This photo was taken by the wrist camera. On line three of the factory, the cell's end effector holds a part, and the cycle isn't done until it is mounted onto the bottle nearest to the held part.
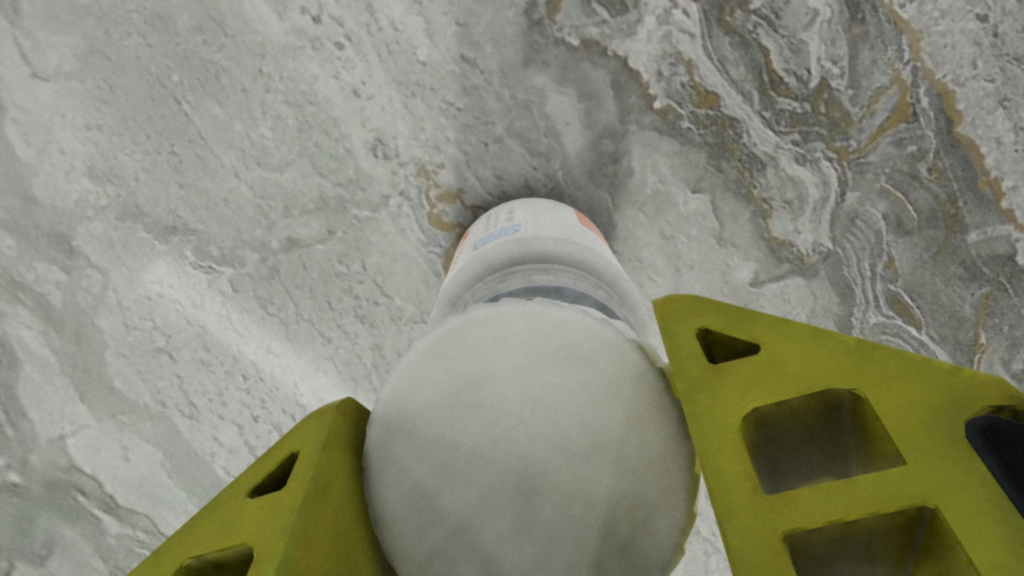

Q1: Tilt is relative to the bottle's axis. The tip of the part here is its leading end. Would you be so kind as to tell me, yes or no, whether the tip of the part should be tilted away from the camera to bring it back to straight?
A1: No

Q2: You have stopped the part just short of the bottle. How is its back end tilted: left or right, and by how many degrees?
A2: Left, 13°

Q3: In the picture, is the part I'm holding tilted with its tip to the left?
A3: No

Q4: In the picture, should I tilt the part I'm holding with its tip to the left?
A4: Yes
